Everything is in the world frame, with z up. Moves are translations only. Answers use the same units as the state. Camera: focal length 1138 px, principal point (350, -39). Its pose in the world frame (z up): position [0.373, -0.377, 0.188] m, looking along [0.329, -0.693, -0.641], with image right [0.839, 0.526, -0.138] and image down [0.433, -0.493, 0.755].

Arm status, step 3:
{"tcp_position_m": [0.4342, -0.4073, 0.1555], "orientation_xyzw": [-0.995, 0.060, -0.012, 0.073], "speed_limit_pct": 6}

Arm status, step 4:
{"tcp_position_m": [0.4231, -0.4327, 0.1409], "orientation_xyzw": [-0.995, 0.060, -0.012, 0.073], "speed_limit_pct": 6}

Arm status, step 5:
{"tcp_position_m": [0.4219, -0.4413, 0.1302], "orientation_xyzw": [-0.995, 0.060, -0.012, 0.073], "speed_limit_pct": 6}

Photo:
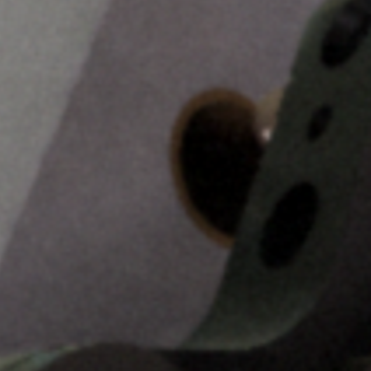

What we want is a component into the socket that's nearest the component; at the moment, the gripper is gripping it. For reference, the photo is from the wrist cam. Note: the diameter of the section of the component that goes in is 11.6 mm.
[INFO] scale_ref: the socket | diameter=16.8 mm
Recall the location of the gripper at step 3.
[0.4342, -0.4073, 0.1555]
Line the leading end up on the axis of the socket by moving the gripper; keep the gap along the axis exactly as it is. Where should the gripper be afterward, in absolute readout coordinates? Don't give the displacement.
[0.4238, -0.4418, 0.1319]
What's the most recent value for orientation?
[-0.995, 0.060, -0.012, 0.073]
